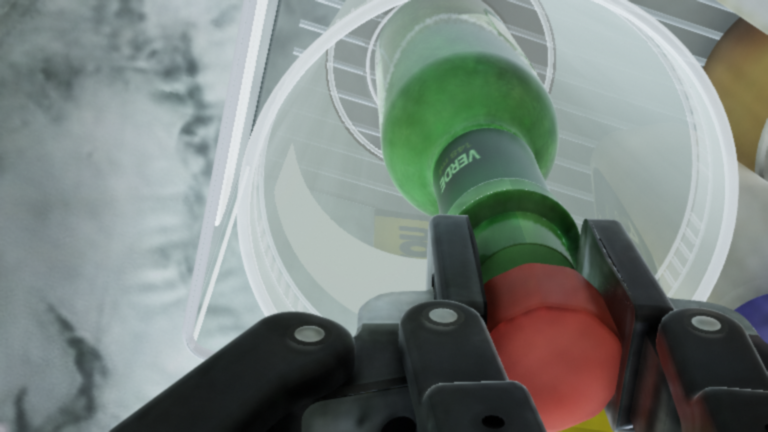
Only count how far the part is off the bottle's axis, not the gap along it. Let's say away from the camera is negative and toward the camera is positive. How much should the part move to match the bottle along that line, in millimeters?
-2.1 mm
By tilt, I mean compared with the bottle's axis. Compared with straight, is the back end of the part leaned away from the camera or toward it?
Toward the camera
